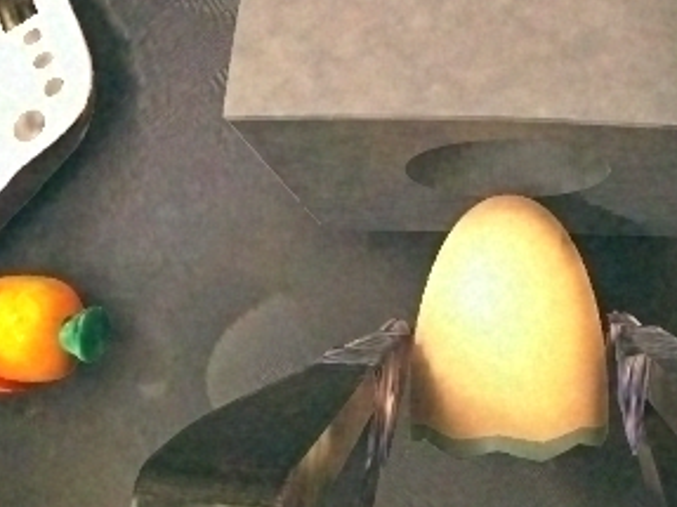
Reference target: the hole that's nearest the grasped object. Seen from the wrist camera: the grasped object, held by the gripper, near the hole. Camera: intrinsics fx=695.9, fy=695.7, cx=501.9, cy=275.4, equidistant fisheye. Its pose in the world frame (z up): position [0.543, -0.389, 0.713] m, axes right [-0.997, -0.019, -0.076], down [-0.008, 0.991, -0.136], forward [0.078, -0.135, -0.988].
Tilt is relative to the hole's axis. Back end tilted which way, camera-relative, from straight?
Away from the camera.

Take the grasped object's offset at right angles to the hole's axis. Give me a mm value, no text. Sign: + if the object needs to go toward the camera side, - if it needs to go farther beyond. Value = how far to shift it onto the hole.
5.0

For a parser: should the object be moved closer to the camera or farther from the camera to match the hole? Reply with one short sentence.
It should be moved closer to the camera.

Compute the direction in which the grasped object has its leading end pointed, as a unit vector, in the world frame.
[0.01, -0.99, 0.17]

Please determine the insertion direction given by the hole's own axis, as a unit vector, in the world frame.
[0.01, -1.00, 0.00]

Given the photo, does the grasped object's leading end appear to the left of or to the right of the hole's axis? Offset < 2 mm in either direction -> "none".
none

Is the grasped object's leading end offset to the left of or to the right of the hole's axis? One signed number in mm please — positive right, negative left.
0.3

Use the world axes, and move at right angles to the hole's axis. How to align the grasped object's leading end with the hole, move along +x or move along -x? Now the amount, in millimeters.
0.1 mm -x

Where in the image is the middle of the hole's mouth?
(507, 172)

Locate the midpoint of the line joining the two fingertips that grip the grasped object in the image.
(507, 333)

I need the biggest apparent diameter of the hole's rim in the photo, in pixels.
205

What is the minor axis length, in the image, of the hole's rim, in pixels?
58

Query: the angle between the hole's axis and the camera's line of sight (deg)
73.7

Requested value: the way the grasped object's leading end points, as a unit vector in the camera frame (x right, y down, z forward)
[0.00, -1.00, -0.03]

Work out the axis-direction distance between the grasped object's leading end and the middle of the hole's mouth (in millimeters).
3.5

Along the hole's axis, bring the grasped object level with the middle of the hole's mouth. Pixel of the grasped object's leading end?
(508, 179)

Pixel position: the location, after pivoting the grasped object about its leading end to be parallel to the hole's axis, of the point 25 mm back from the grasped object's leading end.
(507, 313)

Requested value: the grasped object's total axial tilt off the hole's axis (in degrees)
9.6
